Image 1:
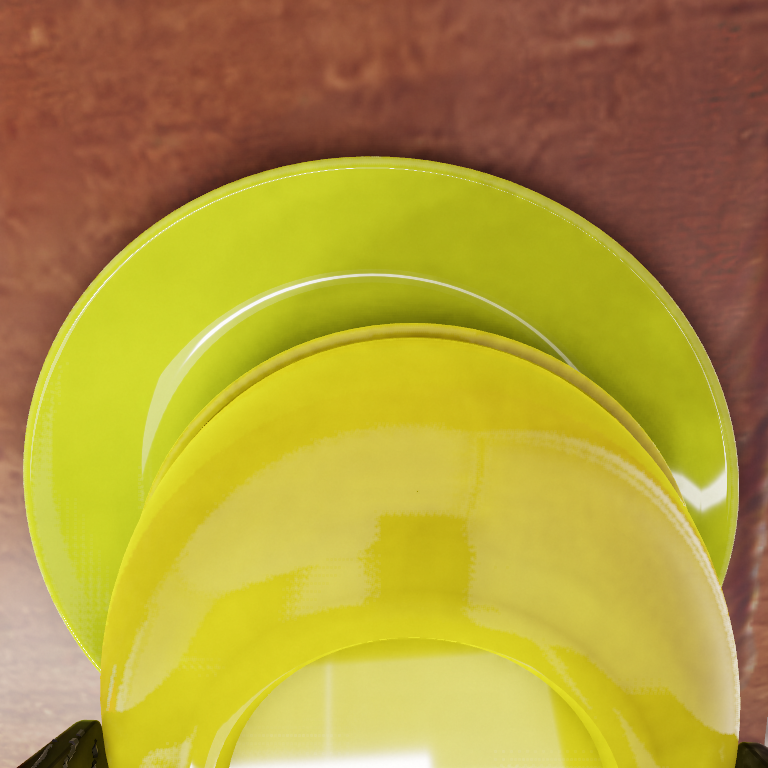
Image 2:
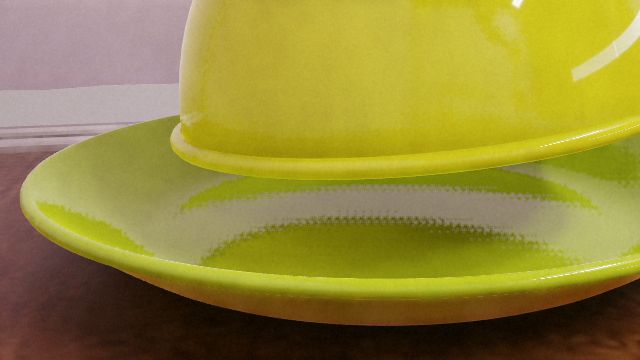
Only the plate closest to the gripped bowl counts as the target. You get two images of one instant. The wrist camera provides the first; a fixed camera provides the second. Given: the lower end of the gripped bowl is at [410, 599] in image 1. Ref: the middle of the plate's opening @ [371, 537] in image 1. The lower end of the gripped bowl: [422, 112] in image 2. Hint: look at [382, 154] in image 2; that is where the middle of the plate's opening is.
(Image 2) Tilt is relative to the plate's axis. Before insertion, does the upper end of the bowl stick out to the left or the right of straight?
left
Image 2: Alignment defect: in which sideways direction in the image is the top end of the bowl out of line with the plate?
Left
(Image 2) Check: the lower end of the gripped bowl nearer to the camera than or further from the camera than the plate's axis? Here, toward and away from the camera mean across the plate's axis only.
Further
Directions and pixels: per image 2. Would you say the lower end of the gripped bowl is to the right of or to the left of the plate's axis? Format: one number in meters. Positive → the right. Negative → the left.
0.0090
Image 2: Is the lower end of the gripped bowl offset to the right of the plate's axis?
Yes
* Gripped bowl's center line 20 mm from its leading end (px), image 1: [411, 665]
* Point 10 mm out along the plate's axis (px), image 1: [368, 564]
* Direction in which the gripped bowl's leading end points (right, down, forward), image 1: [0.04, -0.18, 0.98]
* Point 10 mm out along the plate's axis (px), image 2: [382, 110]
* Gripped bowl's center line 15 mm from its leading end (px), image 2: [416, 47]
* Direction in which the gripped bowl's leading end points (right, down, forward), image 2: [0.12, 0.96, 0.25]
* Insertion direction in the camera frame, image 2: [0.03, 0.97, 0.26]
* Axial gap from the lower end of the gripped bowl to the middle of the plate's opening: 0.0077 m
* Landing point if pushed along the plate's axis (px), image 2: [422, 144]
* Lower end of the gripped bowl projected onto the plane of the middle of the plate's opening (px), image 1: [410, 577]
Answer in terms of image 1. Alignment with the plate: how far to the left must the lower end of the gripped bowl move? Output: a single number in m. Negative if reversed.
0.0090
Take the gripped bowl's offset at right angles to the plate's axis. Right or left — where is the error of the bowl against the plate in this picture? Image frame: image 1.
Right
